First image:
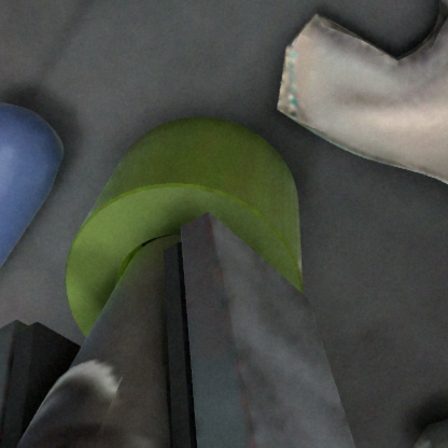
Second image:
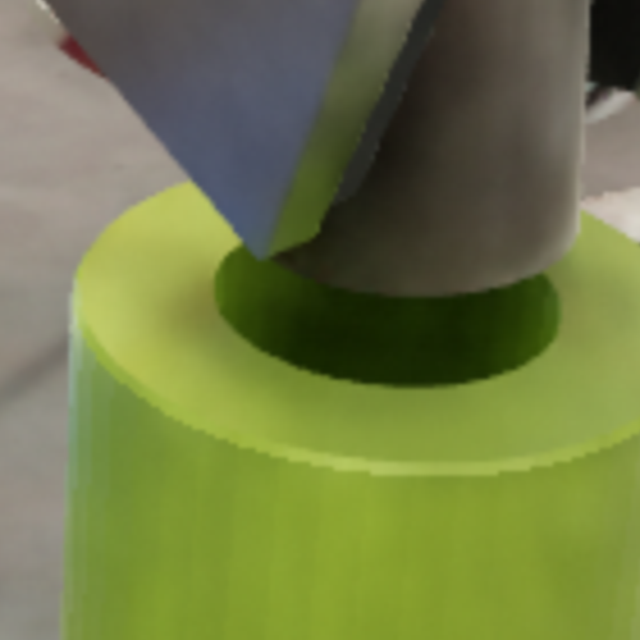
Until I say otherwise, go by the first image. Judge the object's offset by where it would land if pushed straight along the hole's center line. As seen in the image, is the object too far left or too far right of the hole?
Too far right
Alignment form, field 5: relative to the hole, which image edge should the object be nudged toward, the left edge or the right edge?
Left edge
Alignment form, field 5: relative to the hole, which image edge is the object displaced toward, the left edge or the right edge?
Right edge
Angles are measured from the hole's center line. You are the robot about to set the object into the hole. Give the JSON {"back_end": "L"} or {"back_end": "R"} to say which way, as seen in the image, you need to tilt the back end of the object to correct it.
{"back_end": "R"}
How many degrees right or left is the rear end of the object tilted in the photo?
4.5° left.
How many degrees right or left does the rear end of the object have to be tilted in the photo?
4.5° right.
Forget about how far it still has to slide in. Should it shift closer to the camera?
No
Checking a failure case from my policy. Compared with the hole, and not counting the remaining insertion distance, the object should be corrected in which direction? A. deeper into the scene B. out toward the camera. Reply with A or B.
A
